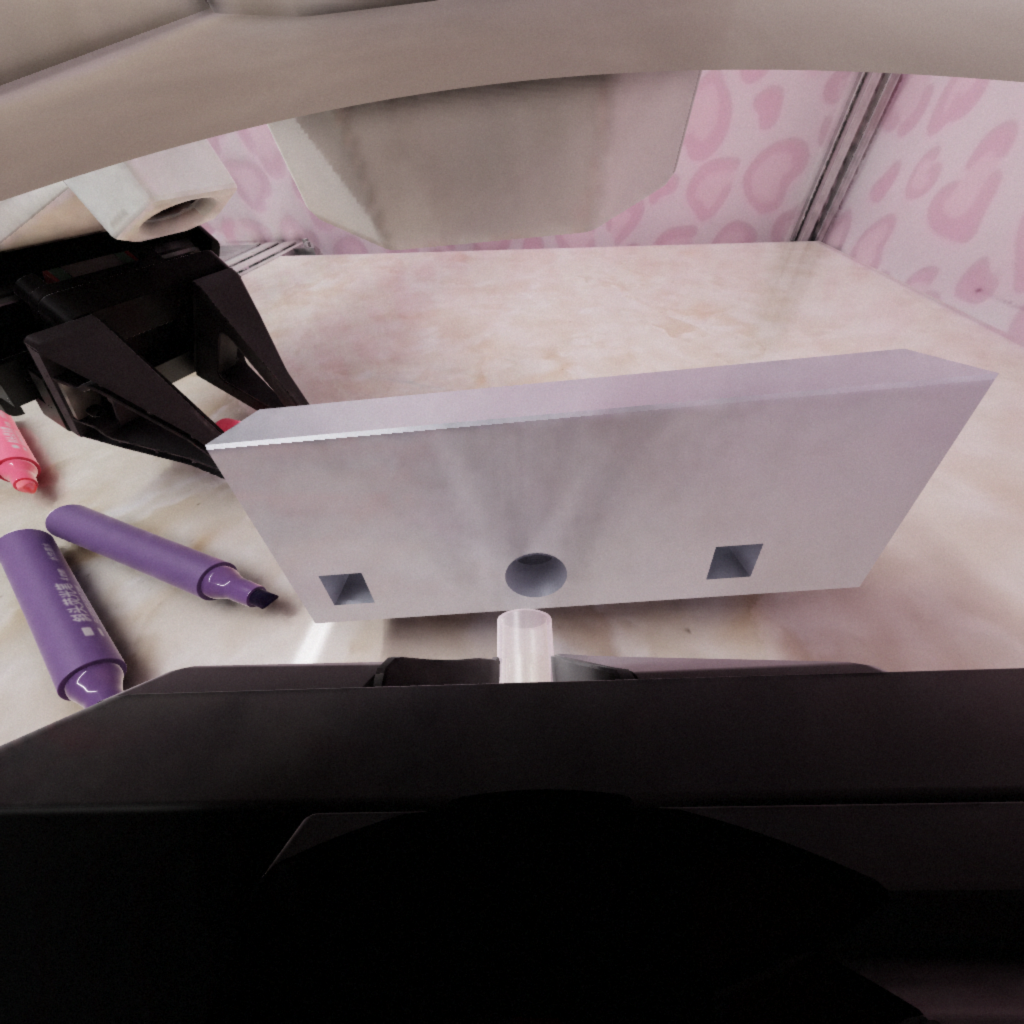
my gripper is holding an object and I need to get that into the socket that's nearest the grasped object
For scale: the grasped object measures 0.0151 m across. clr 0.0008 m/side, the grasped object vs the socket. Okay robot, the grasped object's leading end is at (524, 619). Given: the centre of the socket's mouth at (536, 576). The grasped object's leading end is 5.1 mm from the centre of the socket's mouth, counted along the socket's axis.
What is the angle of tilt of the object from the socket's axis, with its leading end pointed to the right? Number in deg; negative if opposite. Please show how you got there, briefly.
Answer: Leading end at (524, 619)
10 mm back along its center line: (525, 656)
If it were straight, that would be at (525, 651)
The difference has a component of 0.8 px to the left
At about 3.86 px/mm, that's 0.8 / 3.86 = 0.2 mm
Its back end leans asin(0.2 / 10) = 1° that way, so its leading end points to the right
=> 1

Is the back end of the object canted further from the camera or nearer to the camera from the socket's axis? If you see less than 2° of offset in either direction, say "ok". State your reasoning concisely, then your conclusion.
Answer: If it were straight, the object would be seen about 52° from end-on
It's seen about 68° from end-on
Its back end leans 68 - 52 = 16° further from the camera, so its leading end points nearer to the camera
=> Further

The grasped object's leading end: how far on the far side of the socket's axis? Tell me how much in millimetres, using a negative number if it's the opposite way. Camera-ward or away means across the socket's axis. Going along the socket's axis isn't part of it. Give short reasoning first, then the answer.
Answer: Leading end at (524, 619), socket at (536, 576)
Gap along the axis ≈ 5.1 mm
Pushed straight in, it lands at (523, 605)
Its miss has a component of 28.4 px further from the camera
Scale that way ≈ 2.45 px/mm
Offset = 28.4 / 2.45 = 11.6 mm
=> 11.6

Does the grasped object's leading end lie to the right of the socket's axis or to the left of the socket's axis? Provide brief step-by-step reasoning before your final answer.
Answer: Leading end at (524, 619), socket at (536, 576)
Gap along the axis ≈ 5.1 mm
Pushed straight in, it lands at (523, 605)
Its miss has a component of 14.2 px to the left
Scale that way ≈ 3.57 px/mm
Offset = 14.2 / 3.57 = 4.0 mm
=> Left
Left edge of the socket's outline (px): (505, 578)
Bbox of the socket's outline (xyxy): [505, 553, 567, 597]
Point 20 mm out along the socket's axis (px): (541, 639)
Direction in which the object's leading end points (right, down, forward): [-0.01, -0.78, 0.62]
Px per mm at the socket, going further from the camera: 2.6
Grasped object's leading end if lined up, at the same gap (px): (537, 590)
